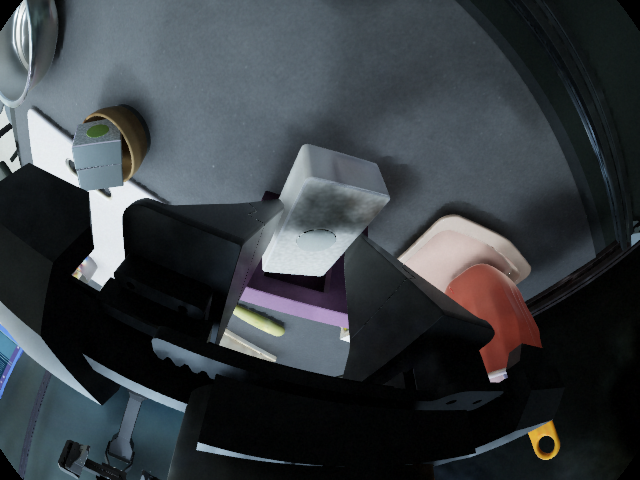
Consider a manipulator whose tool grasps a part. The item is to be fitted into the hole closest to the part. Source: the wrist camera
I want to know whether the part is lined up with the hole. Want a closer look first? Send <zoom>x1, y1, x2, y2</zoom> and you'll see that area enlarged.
<zoom>120, 70, 410, 360</zoom>
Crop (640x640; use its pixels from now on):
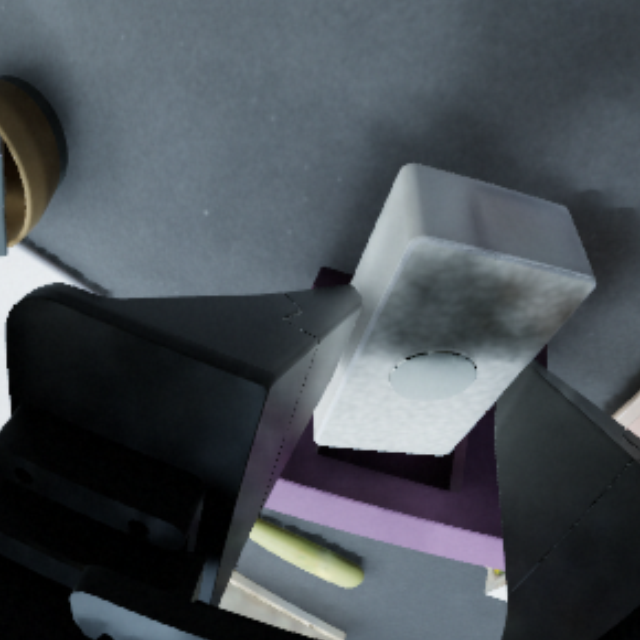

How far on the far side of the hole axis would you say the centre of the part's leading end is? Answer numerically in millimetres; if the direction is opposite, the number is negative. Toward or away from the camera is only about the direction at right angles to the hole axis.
-5.0

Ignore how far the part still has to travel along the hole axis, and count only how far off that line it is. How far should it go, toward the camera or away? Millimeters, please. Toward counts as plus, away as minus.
-5.0 mm

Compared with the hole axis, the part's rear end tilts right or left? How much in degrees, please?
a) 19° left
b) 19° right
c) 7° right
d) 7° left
c

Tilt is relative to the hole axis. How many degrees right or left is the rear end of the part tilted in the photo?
7° right.

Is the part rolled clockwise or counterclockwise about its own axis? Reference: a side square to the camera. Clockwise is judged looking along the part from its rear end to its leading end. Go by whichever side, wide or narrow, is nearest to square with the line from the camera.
Counterclockwise

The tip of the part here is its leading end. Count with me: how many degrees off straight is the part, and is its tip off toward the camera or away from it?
4 degrees, away from the camera.

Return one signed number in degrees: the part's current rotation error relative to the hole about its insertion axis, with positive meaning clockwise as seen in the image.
-17

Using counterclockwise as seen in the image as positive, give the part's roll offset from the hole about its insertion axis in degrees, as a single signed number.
17

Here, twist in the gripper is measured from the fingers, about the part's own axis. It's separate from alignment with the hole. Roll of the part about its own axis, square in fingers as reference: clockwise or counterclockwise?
Counterclockwise

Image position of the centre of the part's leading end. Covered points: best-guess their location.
[379, 416]

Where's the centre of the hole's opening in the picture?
[396, 436]

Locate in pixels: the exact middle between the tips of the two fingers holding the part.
[442, 337]

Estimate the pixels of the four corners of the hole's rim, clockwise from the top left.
[337, 382], [469, 421], [460, 494], [313, 452]

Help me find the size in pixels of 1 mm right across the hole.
3.5

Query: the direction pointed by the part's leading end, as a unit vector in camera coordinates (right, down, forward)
[-0.39, 0.55, 0.74]

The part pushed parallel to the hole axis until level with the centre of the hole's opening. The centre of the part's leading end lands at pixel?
[370, 442]

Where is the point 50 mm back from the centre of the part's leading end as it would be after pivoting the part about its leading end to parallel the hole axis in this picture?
[430, 270]

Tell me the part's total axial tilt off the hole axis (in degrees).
8°
